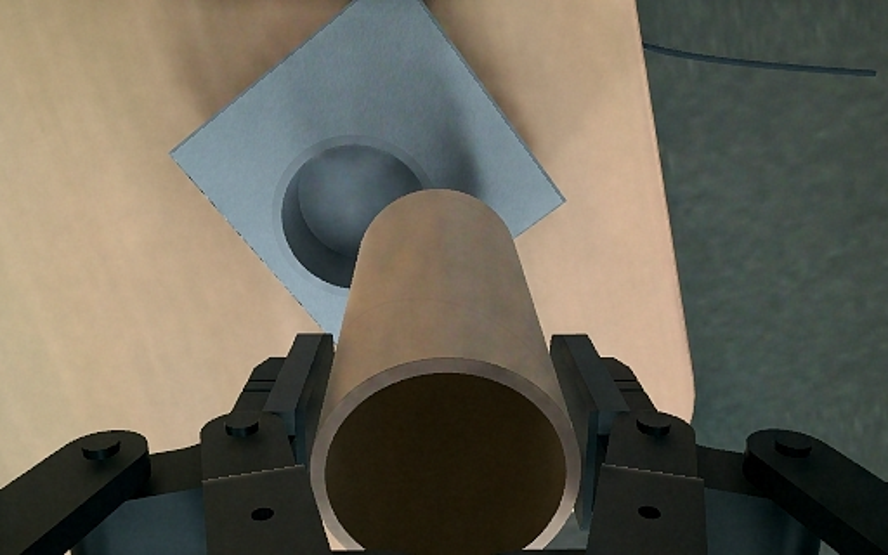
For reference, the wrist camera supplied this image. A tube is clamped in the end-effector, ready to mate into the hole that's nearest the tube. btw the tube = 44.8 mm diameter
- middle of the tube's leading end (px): [437, 265]
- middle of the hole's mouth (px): [356, 219]
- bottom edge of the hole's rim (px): [358, 289]
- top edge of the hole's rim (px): [353, 144]
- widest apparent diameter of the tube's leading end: 159 px
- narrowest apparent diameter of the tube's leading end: 148 px
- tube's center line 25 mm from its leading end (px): [439, 301]
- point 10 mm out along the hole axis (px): [353, 227]
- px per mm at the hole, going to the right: 3.2
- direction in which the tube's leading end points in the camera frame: [-0.02, -0.37, 0.93]

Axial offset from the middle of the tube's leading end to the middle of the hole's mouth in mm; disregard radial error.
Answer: Can't tell exactly when looking along the axis: roughly 9 to 35 mm. A side view would help.
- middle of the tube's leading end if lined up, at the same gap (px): [347, 244]
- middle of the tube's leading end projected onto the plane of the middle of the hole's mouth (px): [436, 238]

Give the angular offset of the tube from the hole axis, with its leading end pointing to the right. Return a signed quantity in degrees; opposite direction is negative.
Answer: 0

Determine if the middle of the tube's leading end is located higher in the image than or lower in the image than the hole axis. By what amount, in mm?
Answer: lower, 7 mm

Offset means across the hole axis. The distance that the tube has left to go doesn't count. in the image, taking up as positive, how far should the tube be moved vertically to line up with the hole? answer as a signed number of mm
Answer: +7 mm

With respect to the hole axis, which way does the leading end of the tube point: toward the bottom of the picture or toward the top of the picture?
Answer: up
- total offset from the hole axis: 26 mm
